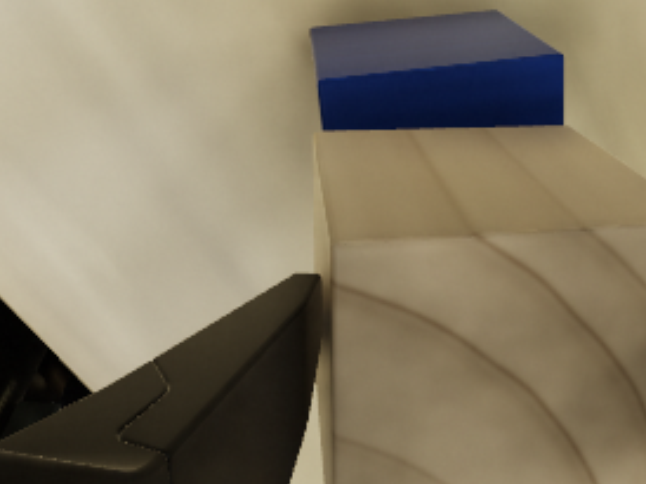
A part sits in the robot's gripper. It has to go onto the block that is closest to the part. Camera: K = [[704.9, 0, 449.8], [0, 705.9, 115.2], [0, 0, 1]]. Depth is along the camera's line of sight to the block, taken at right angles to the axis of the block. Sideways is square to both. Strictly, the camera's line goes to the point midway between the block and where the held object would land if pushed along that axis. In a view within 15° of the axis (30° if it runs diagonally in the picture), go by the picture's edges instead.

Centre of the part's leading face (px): (442, 248)
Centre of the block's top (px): (451, 182)
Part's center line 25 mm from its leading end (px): (474, 311)
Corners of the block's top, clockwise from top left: (315, 80), (567, 52), (565, 268), (342, 306)
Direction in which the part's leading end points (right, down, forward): [-0.23, -0.25, 0.94]
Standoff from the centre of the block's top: 10.5 mm
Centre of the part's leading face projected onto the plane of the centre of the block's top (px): (432, 224)
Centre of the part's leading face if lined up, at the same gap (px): (463, 204)
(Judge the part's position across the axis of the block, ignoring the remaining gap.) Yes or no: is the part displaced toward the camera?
No
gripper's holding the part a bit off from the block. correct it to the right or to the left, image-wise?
to the right
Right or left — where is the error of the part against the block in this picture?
Left
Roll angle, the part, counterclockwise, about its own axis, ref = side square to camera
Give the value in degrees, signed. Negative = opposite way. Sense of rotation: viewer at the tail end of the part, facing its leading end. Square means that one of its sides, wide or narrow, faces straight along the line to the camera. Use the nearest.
-26.7
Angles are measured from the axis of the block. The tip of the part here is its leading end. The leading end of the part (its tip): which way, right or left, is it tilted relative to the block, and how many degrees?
Left, 2.4°
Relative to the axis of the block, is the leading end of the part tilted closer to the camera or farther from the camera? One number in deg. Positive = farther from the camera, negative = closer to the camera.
3.9
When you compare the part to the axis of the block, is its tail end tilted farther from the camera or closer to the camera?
Closer
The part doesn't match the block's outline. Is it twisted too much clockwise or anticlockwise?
clockwise
